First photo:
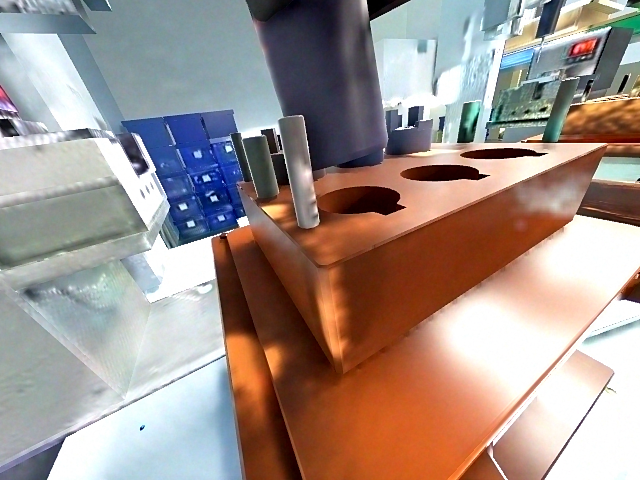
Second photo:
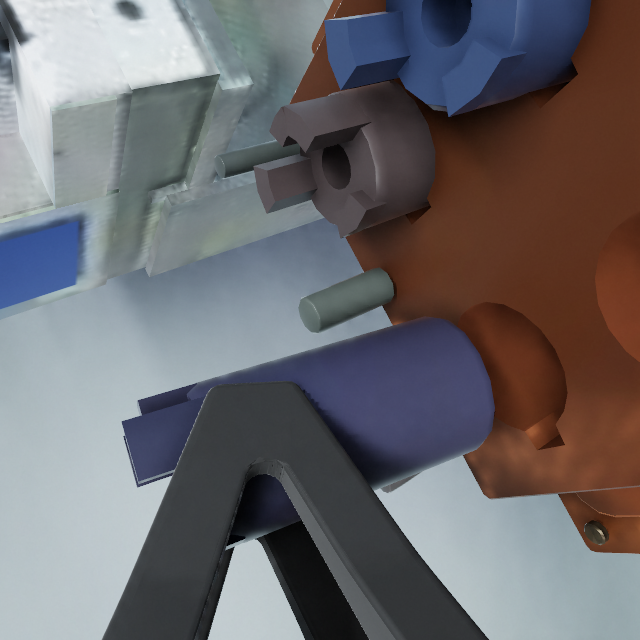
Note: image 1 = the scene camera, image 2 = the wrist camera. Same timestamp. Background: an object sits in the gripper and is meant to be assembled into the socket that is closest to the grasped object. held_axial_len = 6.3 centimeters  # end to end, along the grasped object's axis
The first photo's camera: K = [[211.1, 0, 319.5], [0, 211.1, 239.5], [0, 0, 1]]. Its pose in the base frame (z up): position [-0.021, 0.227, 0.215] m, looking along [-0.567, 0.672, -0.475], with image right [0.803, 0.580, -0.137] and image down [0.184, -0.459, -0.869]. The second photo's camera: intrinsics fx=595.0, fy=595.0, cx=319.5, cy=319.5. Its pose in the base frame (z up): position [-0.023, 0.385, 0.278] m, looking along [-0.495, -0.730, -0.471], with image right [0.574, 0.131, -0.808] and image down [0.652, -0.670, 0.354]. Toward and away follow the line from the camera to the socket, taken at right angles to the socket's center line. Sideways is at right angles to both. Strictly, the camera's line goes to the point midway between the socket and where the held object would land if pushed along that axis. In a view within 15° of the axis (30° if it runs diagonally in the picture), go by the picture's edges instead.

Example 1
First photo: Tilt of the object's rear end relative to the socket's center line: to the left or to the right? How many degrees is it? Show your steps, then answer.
Leading end at (343, 159)
30 mm back along its center line: (316, 48)
If it were straight, that would be at (334, 39)
The difference has a component of 18.4 px to the left
At about 3.73 px/mm, that's 18.4 / 3.73 = 4.9 mm
Its rear end leans asin(4.9 / 30) = 9° that way, so its leading end points to the right
=> left, 9°
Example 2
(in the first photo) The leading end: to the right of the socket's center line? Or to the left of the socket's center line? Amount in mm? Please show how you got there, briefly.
Leading end at (343, 159), socket at (360, 199)
Gap along the axis ≈ 13.2 mm
Pushed straight in, it lands at (346, 197)
Its miss has a component of 13.7 px to the left
Scale that way ≈ 2.87 px/mm
Offset = 13.7 / 2.87 = 4.8 mm
=> left, 4.8 mm
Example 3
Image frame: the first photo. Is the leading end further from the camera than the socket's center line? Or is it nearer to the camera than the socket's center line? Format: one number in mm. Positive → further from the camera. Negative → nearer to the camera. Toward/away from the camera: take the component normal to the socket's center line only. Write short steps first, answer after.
The first photo: leading end at (343, 159), socket at (360, 199)
The second photo: leading end at (448, 382), socket at (510, 376)
Let g be the gap along the axis, d the offset away from the first photo's camera, and s the offset to the right in the first photo
s ≈ -4.8 mm
In the first photo it looks 13.5 mm out along the axis: 0.95 g + 0.32 d + 0.01 s = 13.5
In the second photo it looks -5.4 mm across the axis (down is positive): -0.74 d + 0.68 s = -5.4
Solving: g = 13.3 mm, d = 2.9 mm
=> 2.9
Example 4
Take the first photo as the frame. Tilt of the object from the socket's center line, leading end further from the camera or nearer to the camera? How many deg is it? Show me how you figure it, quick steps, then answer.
If it were straight, the object would be seen about 82° from end-on
It's seen about 86° from end-on
Its rear end leans 86 - 82 = 4° further from the camera, so its leading end points nearer to the camera
=> nearer, 4°
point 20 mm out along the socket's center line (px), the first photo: (357, 135)
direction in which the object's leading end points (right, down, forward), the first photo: [0.29, 0.88, 0.38]
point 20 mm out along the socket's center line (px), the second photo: (443, 417)
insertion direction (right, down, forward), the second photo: [0.81, -0.35, 0.47]
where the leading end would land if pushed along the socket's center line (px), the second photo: (492, 357)
